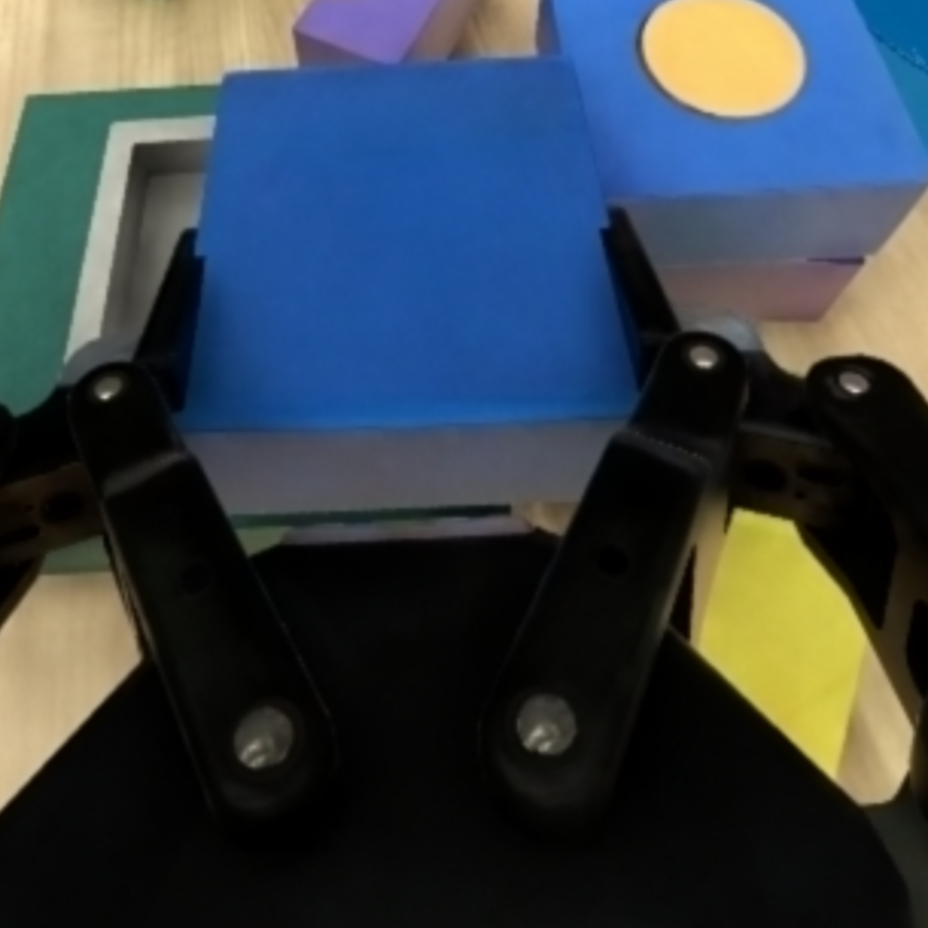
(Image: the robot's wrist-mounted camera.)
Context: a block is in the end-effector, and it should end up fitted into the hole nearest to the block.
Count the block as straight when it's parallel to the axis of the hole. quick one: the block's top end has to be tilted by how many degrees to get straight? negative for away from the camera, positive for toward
+7°
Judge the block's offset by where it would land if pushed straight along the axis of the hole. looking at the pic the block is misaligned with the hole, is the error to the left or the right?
to the right
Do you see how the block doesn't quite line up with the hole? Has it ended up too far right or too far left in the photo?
It's ended up too far right.
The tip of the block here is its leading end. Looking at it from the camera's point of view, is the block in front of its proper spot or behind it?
front
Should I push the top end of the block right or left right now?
Left
